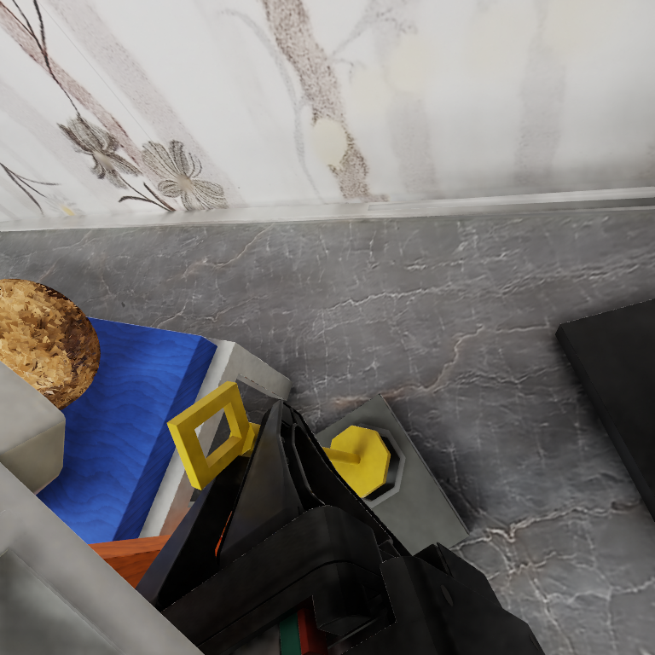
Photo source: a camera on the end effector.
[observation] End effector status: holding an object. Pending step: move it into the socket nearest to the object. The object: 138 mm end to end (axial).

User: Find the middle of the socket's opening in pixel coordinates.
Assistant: (365,463)
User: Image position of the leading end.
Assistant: (359,460)
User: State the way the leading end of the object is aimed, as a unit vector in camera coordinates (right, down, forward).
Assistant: [0.48, 0.38, 0.79]
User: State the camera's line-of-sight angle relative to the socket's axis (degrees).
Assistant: 15°
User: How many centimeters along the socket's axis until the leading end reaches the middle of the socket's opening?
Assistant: 0.49 cm
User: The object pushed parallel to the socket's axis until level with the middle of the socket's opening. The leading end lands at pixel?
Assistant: (361,461)
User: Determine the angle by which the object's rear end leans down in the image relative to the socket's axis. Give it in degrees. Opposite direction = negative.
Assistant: 4
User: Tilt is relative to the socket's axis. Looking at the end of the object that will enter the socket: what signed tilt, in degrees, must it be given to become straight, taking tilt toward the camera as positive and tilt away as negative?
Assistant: -8°
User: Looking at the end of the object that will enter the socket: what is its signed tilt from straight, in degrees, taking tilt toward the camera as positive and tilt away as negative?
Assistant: 8°
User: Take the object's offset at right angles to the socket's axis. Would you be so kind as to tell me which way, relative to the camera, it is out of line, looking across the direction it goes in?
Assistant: Away from the camera
